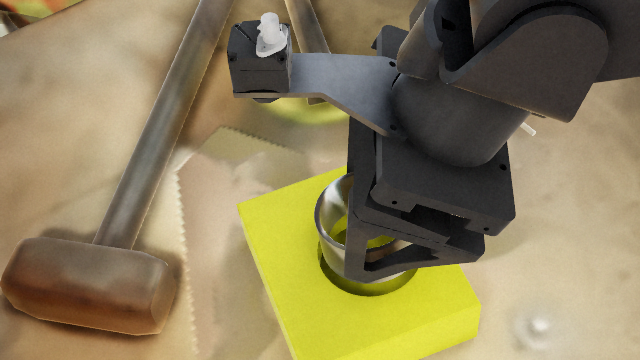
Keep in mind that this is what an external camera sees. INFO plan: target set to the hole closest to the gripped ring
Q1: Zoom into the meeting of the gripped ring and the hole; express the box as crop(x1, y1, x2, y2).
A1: crop(290, 130, 480, 320)
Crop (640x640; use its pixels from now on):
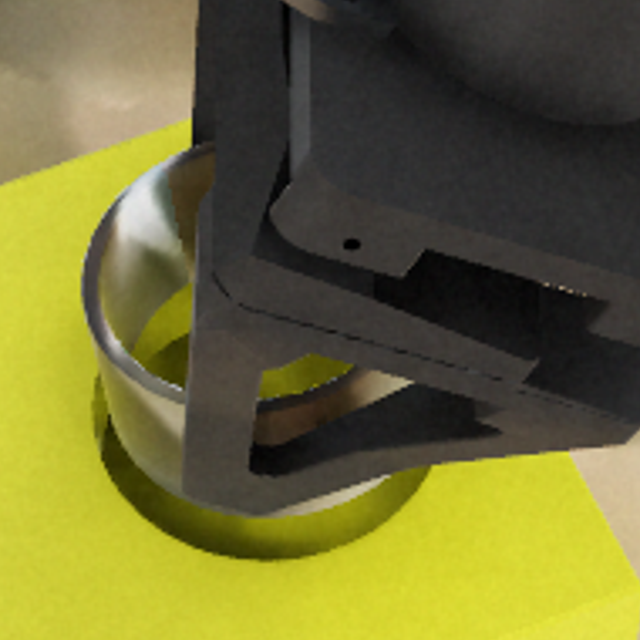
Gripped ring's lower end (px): [275, 375]
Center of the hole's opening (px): [268, 403]
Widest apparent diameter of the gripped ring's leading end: 338 px
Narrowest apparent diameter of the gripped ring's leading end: 274 px
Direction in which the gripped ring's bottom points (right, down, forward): [0.15, 0.63, 0.76]
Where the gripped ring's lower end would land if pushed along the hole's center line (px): [276, 388]
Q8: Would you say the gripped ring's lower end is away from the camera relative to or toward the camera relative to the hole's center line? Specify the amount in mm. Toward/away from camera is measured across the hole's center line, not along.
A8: 3 mm away
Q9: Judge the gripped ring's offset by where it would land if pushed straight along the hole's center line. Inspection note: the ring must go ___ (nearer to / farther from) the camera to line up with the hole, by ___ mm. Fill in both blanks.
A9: Nearer to, 3 mm
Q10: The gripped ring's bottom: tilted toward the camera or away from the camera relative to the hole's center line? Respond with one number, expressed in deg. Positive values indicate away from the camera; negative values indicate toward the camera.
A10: -4
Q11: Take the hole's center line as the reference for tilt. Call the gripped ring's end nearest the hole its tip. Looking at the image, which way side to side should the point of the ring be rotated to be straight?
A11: Left
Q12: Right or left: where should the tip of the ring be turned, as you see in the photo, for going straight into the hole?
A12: left
